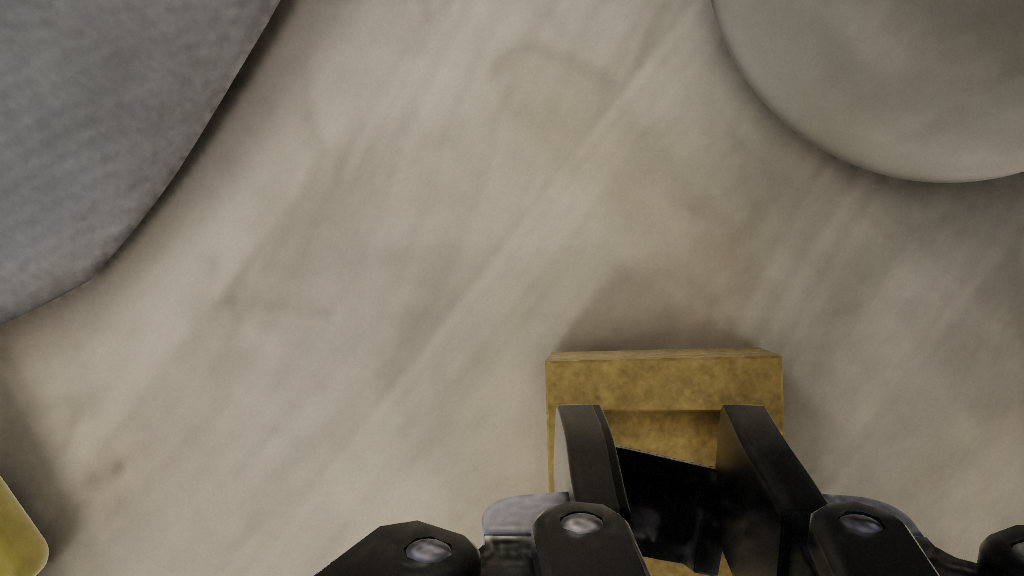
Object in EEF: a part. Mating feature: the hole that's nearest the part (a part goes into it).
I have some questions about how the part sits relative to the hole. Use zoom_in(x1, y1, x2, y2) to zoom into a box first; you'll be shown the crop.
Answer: zoom_in(460, 286, 750, 576)
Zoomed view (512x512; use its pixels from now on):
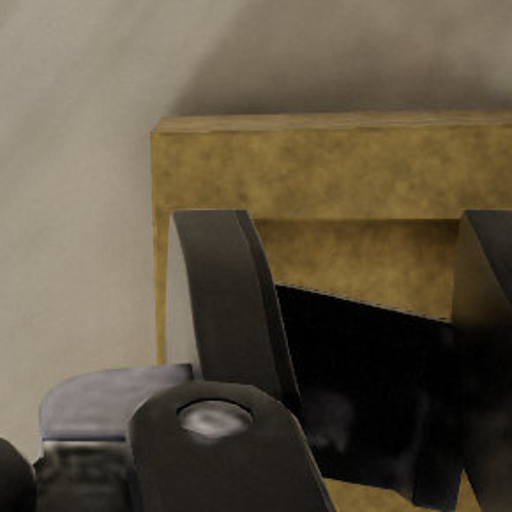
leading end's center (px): [327, 383]
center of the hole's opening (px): [346, 315]
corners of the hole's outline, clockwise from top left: [216, 220], [471, 215], [477, 412], [222, 415]
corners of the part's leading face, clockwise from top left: [226, 269], [463, 317], [428, 496], [189, 448]
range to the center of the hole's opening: 19.8 cm
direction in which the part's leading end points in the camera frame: [-0.04, 0.02, 1.00]
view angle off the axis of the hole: 10 deg
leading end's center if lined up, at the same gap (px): [358, 353]
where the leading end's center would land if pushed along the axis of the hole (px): [318, 342]
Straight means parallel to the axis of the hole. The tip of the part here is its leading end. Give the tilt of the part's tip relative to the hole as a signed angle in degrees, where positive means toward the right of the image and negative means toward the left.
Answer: -7°
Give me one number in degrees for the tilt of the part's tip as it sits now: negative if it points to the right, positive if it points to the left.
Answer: +7°
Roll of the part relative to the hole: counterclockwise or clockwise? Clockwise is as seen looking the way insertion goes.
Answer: clockwise
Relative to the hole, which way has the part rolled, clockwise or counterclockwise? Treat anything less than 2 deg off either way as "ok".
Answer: clockwise
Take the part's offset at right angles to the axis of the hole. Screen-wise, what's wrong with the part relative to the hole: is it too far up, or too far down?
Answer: It's too far down on the screen.
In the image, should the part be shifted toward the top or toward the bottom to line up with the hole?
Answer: Toward the top
